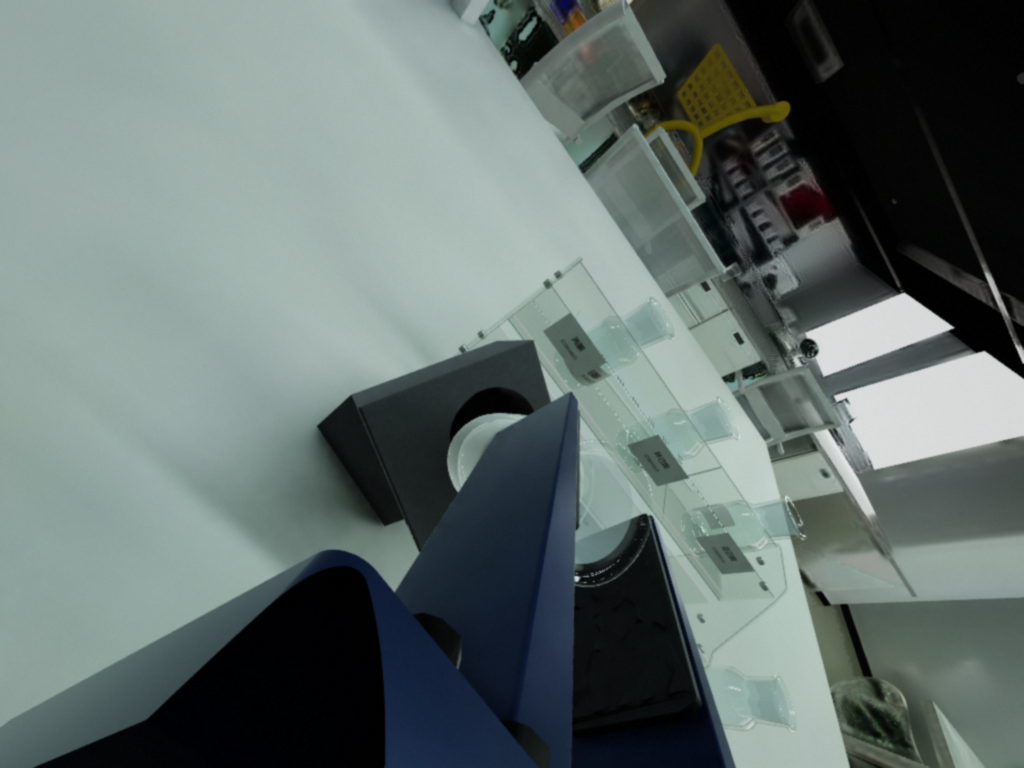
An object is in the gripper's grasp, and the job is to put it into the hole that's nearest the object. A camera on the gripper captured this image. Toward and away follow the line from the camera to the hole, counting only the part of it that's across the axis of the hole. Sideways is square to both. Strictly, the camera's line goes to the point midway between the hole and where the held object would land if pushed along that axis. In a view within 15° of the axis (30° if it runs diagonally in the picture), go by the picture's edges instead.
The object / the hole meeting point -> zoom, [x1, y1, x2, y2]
[290, 320, 670, 700]
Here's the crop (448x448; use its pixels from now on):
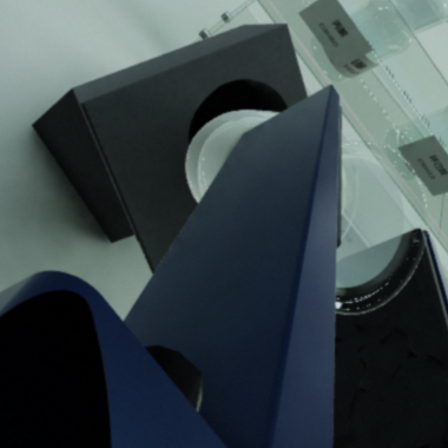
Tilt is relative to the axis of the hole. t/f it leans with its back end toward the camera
true
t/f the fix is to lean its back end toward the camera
false
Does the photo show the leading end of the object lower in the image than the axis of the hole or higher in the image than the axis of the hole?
Lower
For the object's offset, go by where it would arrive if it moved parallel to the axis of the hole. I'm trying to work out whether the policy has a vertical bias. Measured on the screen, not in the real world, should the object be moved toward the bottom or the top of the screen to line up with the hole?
Top
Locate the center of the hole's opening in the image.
(243, 136)
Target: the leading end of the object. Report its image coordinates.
(239, 164)
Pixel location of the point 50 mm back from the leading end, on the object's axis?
(286, 189)
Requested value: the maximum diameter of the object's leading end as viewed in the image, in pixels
110 px
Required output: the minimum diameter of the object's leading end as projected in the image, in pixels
102 px
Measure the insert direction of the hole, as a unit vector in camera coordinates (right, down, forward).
[-0.45, -0.09, 0.89]
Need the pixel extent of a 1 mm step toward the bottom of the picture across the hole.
2.4
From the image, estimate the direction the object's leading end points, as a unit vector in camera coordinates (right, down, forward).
[-0.33, 0.05, 0.94]
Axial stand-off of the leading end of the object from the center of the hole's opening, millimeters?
5.7 mm
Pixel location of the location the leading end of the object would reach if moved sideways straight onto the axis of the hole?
(249, 139)
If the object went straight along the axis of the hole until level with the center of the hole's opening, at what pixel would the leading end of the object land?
(233, 160)
